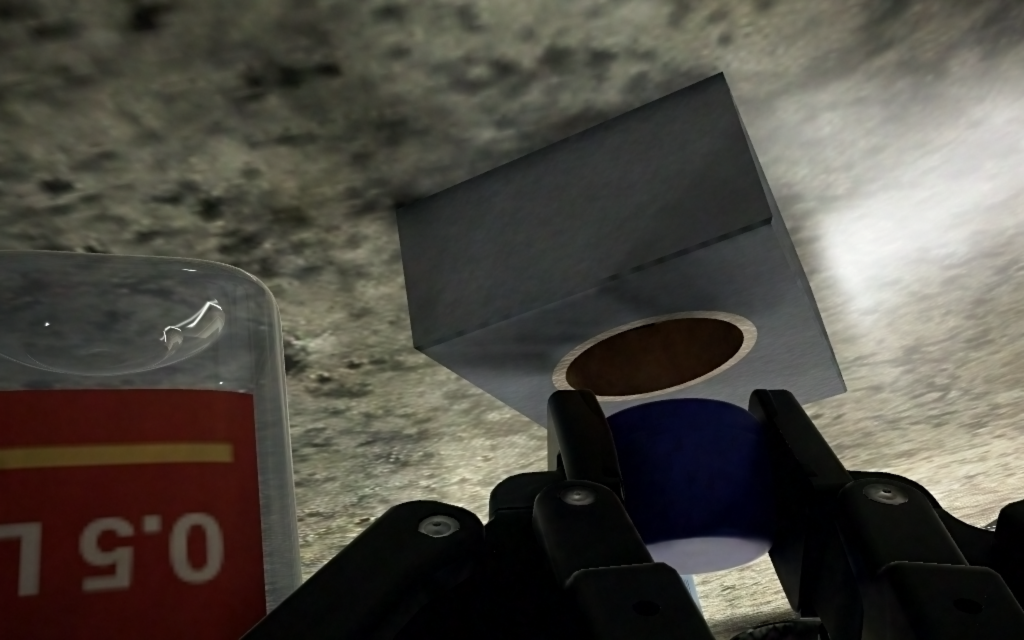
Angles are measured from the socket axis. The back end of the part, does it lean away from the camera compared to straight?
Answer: No
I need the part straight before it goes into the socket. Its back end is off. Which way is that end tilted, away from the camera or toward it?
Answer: Toward the camera.
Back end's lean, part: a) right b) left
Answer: b
